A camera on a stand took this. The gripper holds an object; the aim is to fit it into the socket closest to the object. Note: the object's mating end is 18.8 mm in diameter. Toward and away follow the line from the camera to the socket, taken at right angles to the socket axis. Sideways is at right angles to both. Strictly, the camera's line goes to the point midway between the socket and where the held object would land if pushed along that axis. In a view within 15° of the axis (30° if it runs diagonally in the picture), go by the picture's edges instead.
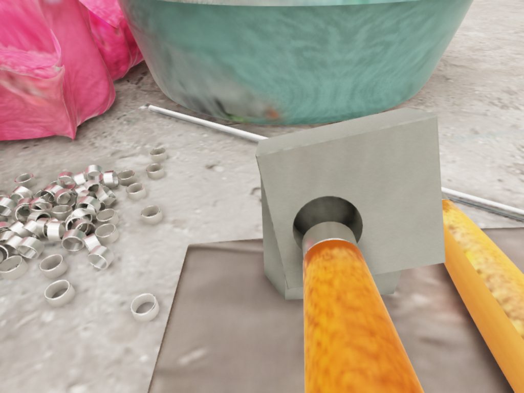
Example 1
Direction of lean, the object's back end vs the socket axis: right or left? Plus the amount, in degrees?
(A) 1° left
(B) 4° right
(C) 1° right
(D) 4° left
D

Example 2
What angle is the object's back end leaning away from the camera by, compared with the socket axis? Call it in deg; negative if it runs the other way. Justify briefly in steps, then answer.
Leading end at [327, 239]
30 mm back along its center line: [343, 312]
If it were straight, that would be at [345, 294]
The difference has a component of 18.5 px farther from the camera
At about 3.25 px/mm, that's 18.5 / 3.25 = 5.7 mm
Its back end leans asin(5.7 / 30) = 11° that way, so its leading end points closer to the camera
Final answer: 11

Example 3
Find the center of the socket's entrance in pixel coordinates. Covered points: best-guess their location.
[327, 228]

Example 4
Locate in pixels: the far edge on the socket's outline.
[337, 257]

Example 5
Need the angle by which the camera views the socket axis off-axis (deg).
27°

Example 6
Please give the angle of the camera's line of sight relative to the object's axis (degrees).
40°

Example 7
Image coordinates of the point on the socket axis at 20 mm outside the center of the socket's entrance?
[337, 258]

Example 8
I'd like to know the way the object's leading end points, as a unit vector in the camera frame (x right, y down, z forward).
[0.03, -0.52, 0.85]

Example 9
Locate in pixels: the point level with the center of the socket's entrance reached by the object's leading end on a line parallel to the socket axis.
[326, 235]

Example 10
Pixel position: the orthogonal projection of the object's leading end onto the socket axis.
[328, 232]
